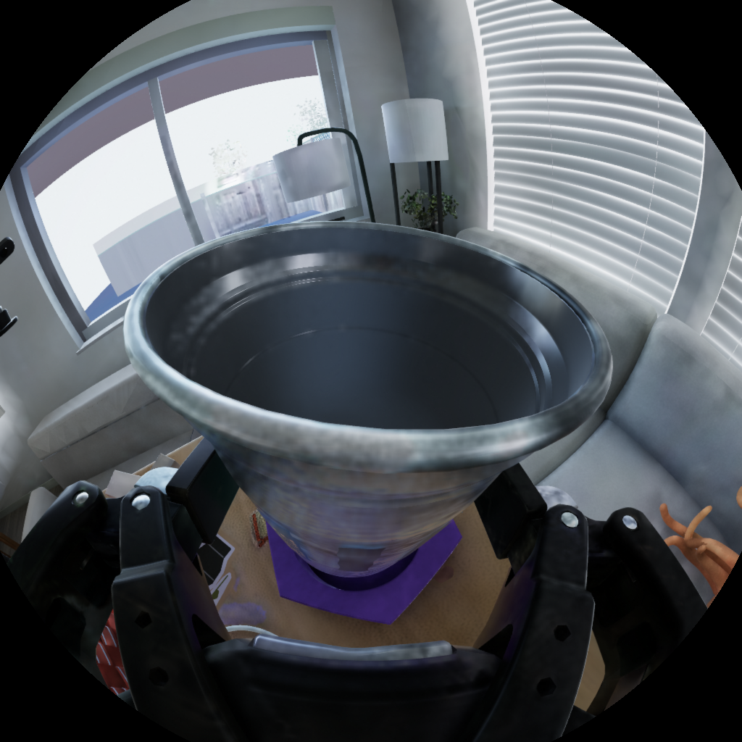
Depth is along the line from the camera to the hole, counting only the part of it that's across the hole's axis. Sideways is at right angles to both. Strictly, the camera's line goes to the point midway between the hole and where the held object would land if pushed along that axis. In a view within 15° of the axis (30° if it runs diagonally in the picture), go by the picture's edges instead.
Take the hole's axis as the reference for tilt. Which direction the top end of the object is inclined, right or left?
It is inclined to the right.

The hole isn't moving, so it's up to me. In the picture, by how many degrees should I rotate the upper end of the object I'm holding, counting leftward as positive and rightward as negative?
14°

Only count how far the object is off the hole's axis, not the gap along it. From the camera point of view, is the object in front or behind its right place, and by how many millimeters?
Behind, 2.9 mm

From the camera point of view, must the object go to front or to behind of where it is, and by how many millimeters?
To front, 2.9 mm
